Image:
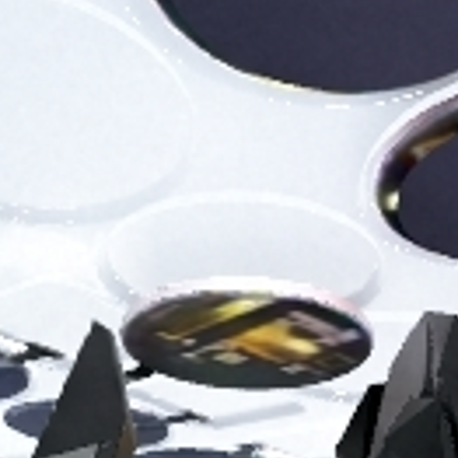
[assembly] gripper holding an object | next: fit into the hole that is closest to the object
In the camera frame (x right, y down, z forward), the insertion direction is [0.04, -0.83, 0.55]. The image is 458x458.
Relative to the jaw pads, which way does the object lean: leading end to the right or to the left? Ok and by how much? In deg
Unclear from this view: probably between 9 deg left and 28 deg right. A closer look or another angle would help.
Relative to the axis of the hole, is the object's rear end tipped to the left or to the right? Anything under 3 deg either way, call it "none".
none
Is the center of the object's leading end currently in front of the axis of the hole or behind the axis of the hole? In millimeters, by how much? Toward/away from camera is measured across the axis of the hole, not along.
12.4 mm behind
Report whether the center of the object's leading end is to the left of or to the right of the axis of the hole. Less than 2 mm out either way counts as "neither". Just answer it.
neither
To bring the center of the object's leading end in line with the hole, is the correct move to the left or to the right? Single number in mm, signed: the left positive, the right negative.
1.2
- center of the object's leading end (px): [246, 332]
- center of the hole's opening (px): [241, 278]
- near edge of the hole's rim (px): [242, 202]
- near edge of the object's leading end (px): [248, 275]
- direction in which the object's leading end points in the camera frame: [0.04, -0.83, 0.56]
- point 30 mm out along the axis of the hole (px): [235, 456]
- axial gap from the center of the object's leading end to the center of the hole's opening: 4.7 mm
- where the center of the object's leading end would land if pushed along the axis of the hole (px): [246, 309]
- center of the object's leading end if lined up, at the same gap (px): [240, 303]
